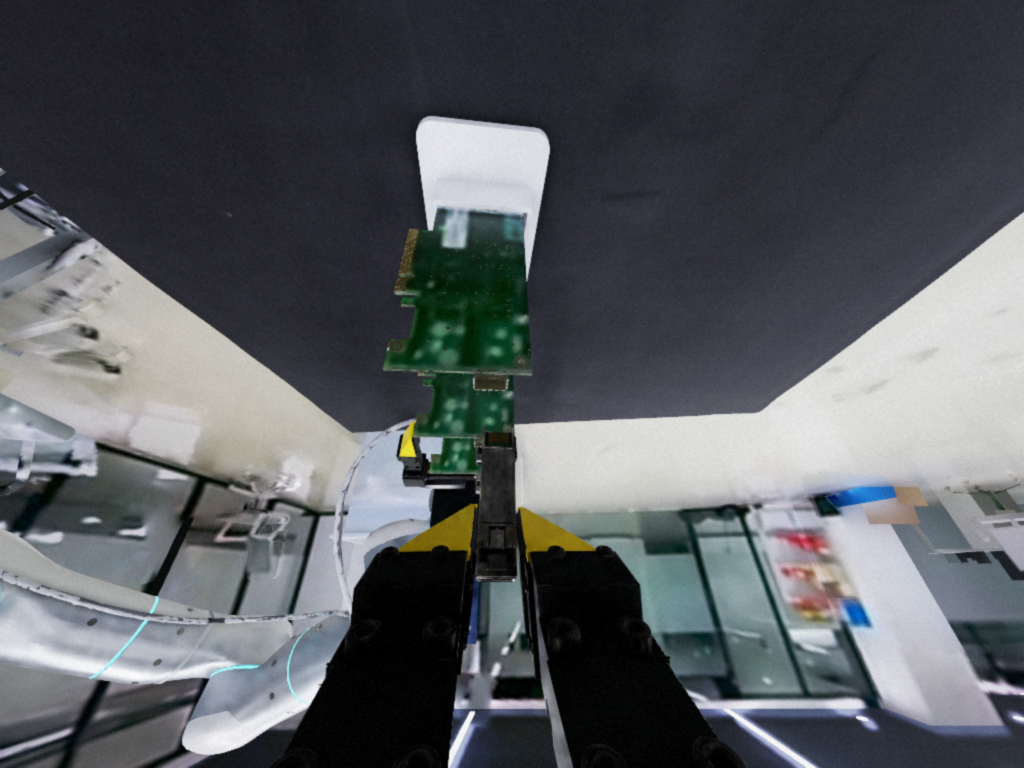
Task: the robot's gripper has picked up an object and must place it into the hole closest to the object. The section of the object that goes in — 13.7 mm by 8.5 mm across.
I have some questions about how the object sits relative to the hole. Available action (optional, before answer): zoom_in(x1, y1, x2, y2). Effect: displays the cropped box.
zoom_in(350, 330, 620, 600)
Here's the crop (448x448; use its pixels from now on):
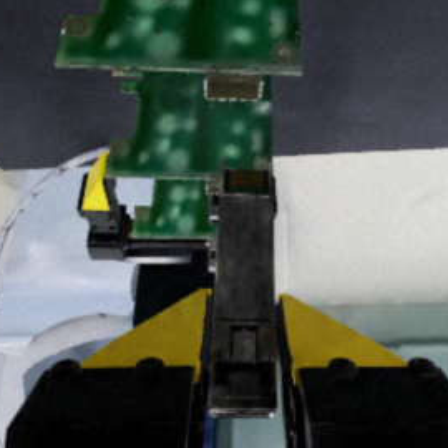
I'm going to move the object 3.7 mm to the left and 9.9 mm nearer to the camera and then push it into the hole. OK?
Not yet. Swing the object's tail end 6 deg further from the camera, pivoting on its leading end. Then make that move, and slide it straight in.
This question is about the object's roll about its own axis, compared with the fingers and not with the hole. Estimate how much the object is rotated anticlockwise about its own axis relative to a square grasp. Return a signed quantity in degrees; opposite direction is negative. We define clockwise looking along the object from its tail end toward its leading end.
-2
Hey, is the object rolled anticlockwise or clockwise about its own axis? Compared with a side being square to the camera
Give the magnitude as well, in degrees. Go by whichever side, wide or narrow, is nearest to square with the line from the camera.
clockwise, 3 deg
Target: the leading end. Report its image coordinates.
(246,166)
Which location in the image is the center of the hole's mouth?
(233,90)
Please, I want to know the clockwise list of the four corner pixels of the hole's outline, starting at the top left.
(206,79), (260,81), (258,99), (207,98)
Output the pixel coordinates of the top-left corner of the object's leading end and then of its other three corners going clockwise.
(221,157), (273,159), (270,174), (220,172)
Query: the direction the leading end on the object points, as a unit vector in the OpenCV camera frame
[-0.01, -0.80, 0.60]
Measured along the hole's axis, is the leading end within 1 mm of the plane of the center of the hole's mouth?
no
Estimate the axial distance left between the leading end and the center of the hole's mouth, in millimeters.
17.7 mm
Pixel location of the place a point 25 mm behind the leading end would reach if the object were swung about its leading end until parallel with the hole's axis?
(245,262)
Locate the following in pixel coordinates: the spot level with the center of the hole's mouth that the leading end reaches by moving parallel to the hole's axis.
(246,108)
